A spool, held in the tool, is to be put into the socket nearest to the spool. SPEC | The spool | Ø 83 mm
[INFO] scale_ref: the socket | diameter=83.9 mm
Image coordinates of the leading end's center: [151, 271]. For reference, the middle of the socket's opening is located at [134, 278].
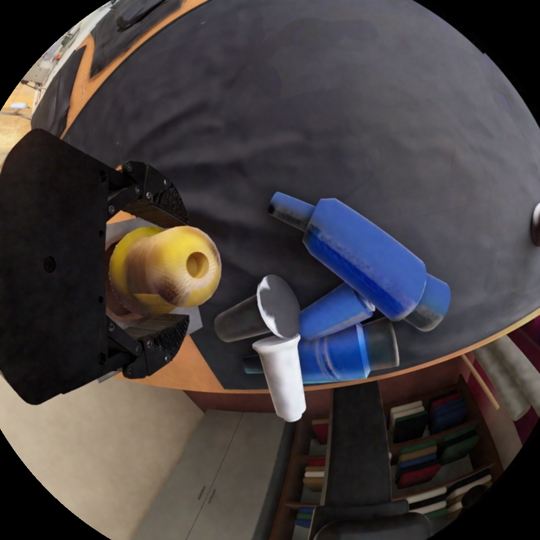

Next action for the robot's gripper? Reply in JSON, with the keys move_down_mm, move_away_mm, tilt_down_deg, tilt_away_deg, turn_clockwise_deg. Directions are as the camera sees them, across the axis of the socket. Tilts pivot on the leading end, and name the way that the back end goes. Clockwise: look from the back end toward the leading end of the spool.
{"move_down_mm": 5.5, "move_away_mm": -4.9, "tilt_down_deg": 1, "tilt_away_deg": 13, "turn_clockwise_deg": 0}

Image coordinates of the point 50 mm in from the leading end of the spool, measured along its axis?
[171, 268]

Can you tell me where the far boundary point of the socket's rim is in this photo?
[166, 276]

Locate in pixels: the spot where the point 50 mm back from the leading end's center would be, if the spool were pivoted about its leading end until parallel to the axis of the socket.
[184, 269]

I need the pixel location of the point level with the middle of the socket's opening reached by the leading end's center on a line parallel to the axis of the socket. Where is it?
[138, 272]
